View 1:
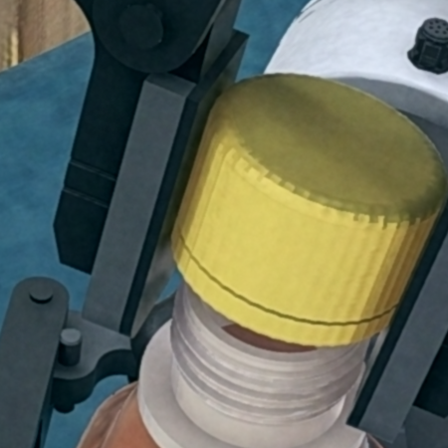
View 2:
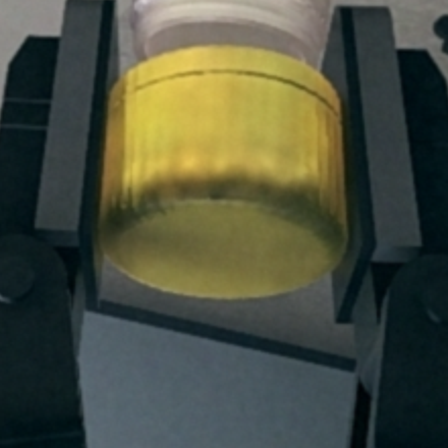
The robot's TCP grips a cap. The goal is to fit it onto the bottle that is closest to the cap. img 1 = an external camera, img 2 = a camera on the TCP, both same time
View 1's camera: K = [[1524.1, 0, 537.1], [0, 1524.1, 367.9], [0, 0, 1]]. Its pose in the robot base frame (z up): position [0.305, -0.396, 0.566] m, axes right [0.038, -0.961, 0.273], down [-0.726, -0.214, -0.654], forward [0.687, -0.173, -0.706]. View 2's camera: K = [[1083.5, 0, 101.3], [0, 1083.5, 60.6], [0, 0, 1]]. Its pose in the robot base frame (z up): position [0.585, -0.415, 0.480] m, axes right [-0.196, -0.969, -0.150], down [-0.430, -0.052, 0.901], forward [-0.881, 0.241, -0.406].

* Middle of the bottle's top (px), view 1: (279, 292)
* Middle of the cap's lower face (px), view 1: (286, 269)
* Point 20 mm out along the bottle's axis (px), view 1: (304, 183)
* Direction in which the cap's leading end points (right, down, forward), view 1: [-0.38, 0.72, 0.58]
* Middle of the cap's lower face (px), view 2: (222, 107)
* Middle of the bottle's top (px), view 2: (224, 58)
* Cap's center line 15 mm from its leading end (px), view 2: (221, 209)
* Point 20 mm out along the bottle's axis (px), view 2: (207, 200)
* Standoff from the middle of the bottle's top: 6.4 mm
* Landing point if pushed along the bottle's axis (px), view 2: (227, 64)
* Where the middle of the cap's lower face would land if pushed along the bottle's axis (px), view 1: (279, 302)
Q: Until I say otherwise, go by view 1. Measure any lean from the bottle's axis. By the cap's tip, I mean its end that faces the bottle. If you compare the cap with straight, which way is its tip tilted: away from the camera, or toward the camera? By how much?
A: Toward the camera, 8 degrees
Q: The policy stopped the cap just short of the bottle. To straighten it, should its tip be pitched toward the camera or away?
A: Its tip should be pitched away from the camera.
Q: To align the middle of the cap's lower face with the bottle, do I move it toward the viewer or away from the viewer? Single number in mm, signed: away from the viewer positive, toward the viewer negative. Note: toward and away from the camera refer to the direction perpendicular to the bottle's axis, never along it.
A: 1.8
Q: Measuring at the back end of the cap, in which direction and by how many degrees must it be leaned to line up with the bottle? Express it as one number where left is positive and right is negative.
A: +6°
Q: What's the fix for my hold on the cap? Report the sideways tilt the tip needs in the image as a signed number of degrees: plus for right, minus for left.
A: 6°
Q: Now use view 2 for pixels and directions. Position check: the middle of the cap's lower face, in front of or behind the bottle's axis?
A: Behind
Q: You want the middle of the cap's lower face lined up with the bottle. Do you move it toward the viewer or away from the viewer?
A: Toward
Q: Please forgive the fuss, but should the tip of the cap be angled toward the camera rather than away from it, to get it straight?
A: Yes
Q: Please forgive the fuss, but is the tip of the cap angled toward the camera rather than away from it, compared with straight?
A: No
